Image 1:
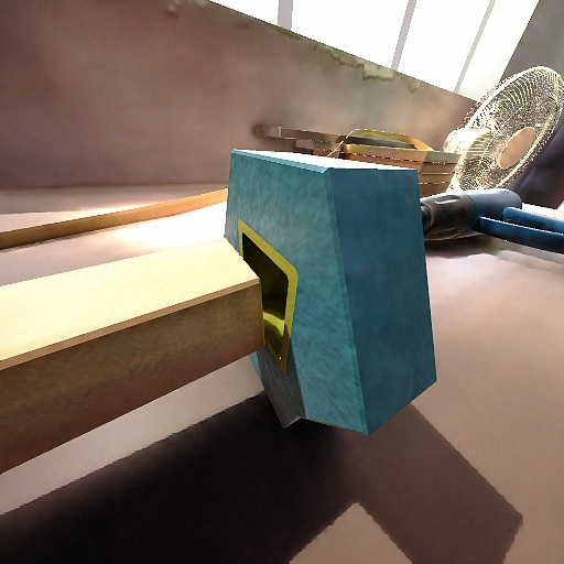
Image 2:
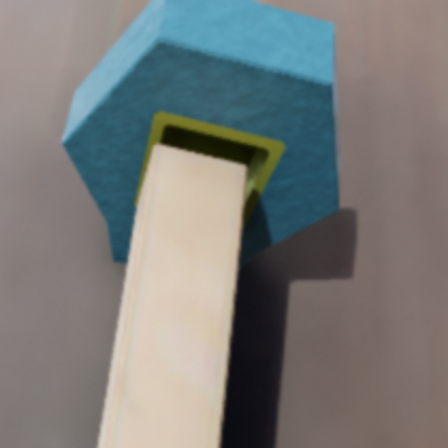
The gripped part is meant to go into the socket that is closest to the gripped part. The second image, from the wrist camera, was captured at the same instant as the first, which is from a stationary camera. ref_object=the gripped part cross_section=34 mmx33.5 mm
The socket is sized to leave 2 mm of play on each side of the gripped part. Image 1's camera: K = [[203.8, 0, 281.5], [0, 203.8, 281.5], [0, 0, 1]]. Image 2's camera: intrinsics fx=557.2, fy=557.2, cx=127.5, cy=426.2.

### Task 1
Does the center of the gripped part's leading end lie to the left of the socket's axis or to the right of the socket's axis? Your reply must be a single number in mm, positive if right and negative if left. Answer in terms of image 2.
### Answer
-5
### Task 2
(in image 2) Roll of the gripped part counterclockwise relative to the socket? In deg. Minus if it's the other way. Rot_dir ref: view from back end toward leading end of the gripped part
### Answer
-1
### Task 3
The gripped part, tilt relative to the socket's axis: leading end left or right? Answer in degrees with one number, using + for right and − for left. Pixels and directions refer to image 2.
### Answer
-1
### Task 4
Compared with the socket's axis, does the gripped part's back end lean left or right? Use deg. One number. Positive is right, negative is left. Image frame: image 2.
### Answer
1
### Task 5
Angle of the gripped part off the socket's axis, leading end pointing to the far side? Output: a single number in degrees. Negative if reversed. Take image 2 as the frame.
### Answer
-5
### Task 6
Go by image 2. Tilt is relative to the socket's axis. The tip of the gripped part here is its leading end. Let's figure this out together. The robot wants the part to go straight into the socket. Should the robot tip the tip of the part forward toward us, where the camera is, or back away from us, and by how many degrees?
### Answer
Back away from us, 5 degrees.
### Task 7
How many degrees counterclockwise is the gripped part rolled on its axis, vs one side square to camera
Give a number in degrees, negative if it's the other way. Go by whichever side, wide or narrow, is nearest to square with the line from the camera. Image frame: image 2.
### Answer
-10
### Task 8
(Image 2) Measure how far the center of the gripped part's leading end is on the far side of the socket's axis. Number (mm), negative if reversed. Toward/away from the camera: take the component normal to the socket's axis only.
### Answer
0
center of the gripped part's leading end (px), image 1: (245, 291)
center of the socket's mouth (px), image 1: (260, 293)
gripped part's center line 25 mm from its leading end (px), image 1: (178, 314)
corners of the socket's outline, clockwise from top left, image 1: (241, 230), (289, 277), (280, 361), (245, 302)
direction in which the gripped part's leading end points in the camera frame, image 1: [0.86, -0.30, 0.41]
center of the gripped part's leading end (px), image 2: (189, 186)
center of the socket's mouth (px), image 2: (203, 178)
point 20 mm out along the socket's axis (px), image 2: (197, 221)
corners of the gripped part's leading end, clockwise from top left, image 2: (154, 141), (249, 164), (218, 224), (137, 205)
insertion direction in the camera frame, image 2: [0.15, -0.92, 0.35]
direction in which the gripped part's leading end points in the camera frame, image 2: [0.14, -0.95, 0.28]
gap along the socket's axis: 4 mm
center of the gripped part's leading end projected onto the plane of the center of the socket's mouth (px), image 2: (190, 176)
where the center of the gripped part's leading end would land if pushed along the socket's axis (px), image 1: (255, 288)
